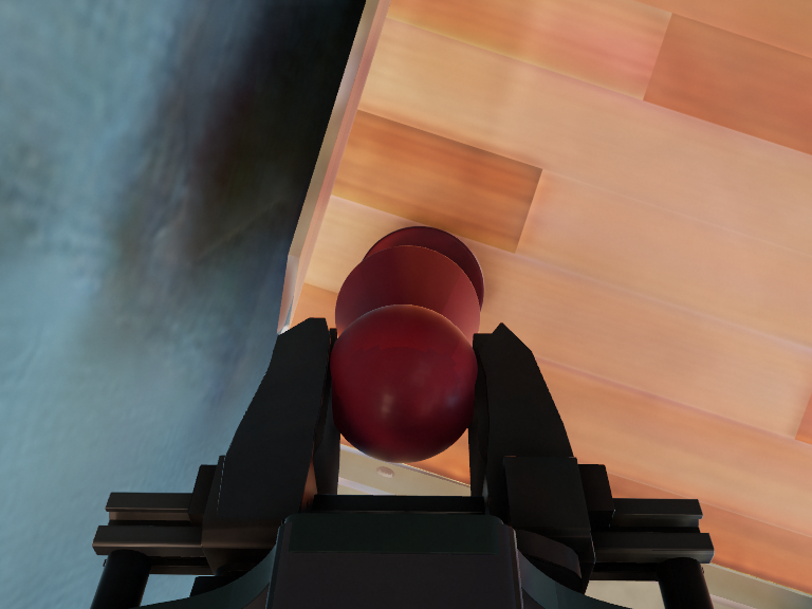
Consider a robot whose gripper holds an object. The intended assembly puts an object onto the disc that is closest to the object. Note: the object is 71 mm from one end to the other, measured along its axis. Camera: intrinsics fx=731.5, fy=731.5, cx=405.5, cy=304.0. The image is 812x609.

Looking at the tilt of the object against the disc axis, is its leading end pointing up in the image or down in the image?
up
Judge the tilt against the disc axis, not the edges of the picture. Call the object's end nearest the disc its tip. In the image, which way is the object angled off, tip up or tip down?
Tip up
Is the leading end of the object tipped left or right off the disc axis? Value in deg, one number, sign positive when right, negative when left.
0
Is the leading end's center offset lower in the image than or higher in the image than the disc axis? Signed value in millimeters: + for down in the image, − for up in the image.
5.3
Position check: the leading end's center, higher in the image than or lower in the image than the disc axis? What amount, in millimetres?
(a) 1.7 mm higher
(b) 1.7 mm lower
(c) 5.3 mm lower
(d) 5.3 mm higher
c
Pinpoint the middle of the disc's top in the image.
[419, 291]
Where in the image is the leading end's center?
[407, 316]
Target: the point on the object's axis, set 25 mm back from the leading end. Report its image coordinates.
[405, 341]
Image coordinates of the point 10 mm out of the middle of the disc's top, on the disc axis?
[419, 293]
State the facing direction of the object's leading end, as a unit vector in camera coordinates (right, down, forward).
[0.02, -0.23, 0.97]
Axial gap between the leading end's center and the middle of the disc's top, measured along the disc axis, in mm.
Can't tell exactly when looking along the axis: probably 12 to 36 mm. A side view would help.
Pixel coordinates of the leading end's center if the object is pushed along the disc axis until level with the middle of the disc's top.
[408, 308]
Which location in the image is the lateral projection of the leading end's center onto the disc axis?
[420, 296]
